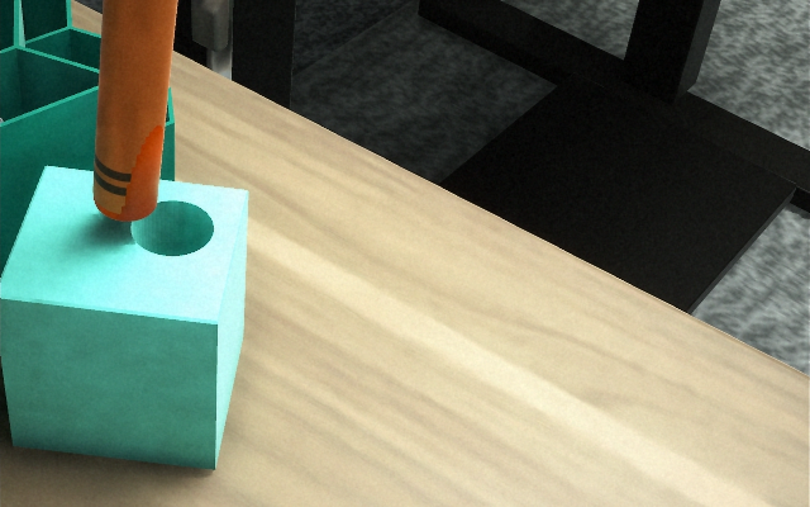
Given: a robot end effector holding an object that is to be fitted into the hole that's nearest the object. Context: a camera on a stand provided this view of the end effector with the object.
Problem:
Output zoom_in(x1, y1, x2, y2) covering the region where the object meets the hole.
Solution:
zoom_in(0, 0, 390, 390)
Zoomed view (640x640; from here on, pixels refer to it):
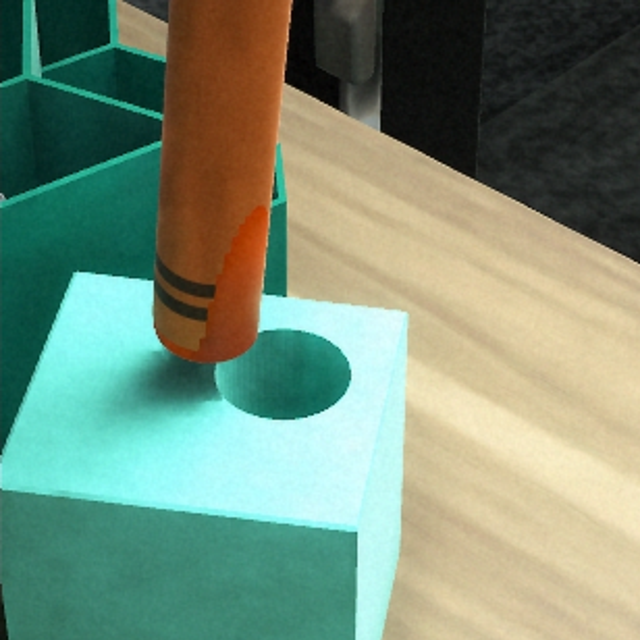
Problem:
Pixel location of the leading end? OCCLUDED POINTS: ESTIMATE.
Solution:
(206, 328)
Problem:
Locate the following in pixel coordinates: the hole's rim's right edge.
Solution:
(351, 371)
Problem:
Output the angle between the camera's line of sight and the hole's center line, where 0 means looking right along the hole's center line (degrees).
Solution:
47°
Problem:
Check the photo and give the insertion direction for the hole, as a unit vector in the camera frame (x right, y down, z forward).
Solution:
[-0.10, 0.72, 0.68]
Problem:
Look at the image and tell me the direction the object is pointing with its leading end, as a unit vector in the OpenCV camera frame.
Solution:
[-0.20, 0.68, 0.71]
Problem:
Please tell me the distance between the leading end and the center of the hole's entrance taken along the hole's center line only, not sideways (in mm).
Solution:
7.6 mm
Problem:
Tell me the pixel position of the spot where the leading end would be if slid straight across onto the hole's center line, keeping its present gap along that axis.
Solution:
(282, 333)
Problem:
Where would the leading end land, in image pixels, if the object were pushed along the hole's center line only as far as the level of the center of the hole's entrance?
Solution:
(207, 368)
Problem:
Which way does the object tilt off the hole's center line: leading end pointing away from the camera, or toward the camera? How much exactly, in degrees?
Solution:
Away, 4°
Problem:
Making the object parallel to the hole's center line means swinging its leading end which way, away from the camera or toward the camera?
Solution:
Toward
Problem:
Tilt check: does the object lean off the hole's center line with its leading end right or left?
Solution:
Left
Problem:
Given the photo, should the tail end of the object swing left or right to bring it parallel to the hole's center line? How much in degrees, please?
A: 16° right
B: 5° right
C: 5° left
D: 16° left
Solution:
C
